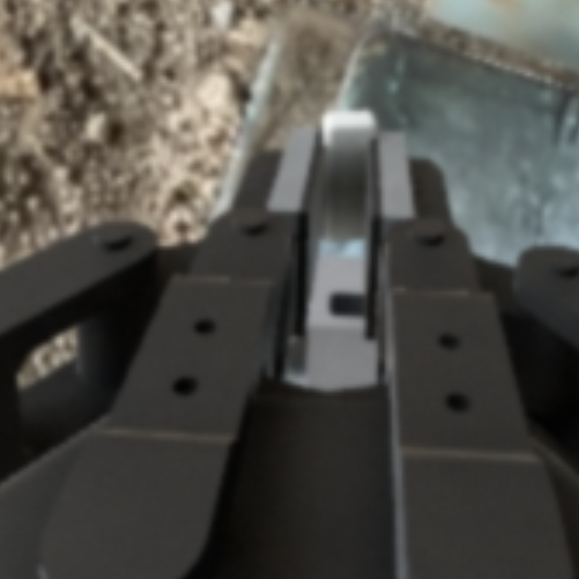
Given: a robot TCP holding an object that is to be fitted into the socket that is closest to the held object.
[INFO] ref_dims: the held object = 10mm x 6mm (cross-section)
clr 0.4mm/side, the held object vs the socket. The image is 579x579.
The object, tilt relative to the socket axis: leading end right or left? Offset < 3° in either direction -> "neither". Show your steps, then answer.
Leading end at [345, 235]
20 mm back along its center line: [348, 152]
If it were straight, that would be at [349, 152]
The difference has a component of 0.7 px left
At about 5.14 px/mm, that's 0.7 / 5.14 = 0.1 mm
Its tail end leans asin(0.1 / 20) = 0° that way
Answer: neither

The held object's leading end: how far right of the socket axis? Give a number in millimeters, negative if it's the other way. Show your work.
Leading end at [345, 235], socket at [354, 305]
Gap along the axis ≈ 25.7 mm
Pushed straight in, it lands at [340, 331]
Its miss has a component of 12.9 px left
Scale that way ≈ 4.52 px/mm
Offset = 12.9 / 4.52 = 2.9 mm
Answer: -2.9

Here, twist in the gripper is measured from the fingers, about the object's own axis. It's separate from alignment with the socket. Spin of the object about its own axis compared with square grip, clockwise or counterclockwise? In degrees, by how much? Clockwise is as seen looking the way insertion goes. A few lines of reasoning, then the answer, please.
Across its leading end, its midline runs from [321, 237] to [369, 233]
Square in the fingers, that would run from [320, 233] to [369, 236]
So it's rolled about 13° counterclockwise
Answer: 13° counterclockwise

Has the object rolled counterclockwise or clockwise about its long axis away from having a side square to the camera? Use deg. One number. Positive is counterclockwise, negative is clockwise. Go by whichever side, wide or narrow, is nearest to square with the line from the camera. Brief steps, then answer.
Across its leading end, its midline runs from [321, 237] to [369, 233]
Square to the camera, that would run from [320, 234] to [369, 236]
So it's rolled about 12° counterclockwise
Answer: 12

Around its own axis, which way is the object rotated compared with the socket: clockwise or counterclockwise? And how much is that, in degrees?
12° counterclockwise

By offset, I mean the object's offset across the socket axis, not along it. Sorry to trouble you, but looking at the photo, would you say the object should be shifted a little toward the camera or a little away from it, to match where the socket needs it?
away
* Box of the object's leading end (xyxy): [320, 224, 370, 246]
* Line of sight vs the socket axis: 47°
